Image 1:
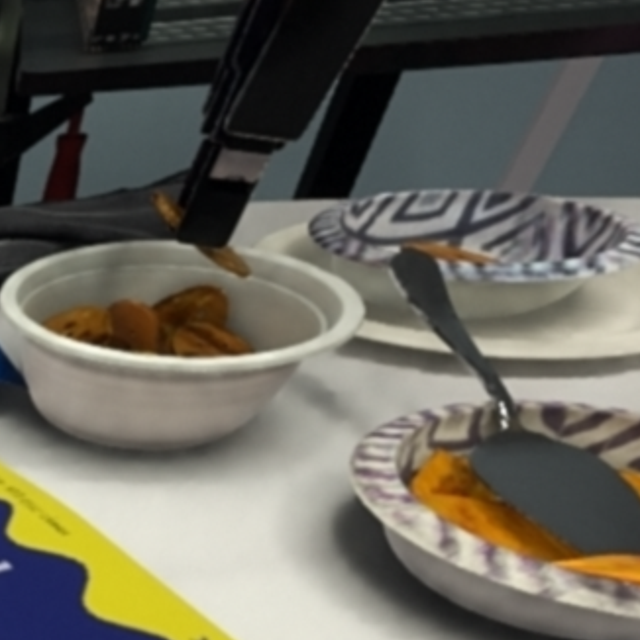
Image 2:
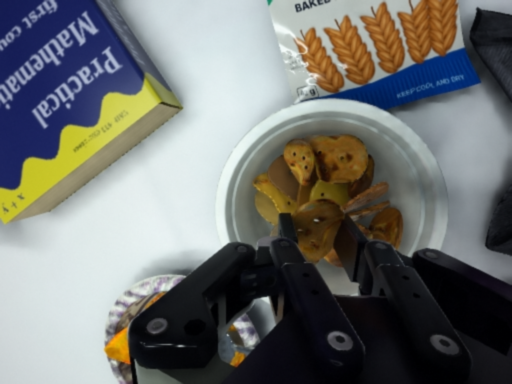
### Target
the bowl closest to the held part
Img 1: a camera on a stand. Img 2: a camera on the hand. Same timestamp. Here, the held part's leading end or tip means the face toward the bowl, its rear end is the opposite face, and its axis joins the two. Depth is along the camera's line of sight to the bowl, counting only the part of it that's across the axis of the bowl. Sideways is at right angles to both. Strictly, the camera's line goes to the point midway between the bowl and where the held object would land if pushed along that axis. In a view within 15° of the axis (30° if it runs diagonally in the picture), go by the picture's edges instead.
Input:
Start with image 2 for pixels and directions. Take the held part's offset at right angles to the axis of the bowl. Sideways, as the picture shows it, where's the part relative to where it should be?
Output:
Too far left
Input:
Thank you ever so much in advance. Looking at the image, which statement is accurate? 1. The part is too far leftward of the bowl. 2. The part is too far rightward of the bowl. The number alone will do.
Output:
1
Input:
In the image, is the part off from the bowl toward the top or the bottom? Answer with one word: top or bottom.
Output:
bottom
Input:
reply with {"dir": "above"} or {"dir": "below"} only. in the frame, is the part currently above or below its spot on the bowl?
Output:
{"dir": "below"}
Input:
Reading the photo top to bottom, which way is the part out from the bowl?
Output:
Toward the bottom
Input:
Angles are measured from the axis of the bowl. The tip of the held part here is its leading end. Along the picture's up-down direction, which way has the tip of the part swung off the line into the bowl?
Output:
Upward
